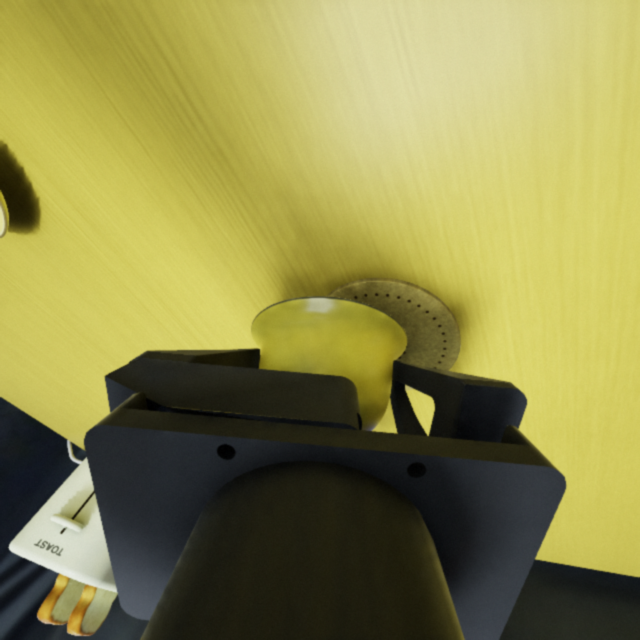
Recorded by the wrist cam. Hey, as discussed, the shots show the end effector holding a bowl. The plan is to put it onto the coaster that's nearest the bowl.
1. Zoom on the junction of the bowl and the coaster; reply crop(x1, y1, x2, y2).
crop(190, 100, 570, 480)
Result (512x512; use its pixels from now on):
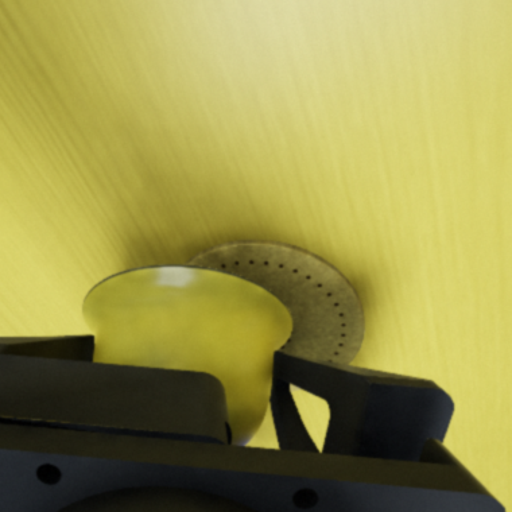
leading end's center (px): (185, 325)
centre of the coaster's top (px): (255, 330)
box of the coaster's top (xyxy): [161, 245, 364, 393]
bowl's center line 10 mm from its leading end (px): (184, 346)
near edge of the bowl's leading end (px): (198, 264)
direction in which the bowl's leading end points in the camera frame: [0.08, -0.84, 0.53]
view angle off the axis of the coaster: 44°
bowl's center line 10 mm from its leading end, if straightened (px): (179, 341)
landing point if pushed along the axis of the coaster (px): (194, 300)
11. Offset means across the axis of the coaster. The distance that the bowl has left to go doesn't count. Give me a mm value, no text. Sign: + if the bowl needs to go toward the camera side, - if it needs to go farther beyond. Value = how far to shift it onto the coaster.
-9.2
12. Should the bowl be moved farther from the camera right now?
Yes
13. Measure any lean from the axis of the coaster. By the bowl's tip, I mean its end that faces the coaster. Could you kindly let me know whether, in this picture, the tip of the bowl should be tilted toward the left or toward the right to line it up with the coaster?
The tip should be tilted toward the right.
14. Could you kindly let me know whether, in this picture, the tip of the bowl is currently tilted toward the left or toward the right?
The tip is tilted toward the left.
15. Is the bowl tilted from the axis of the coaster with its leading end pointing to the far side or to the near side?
near side
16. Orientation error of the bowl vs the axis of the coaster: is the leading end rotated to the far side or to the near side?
near side
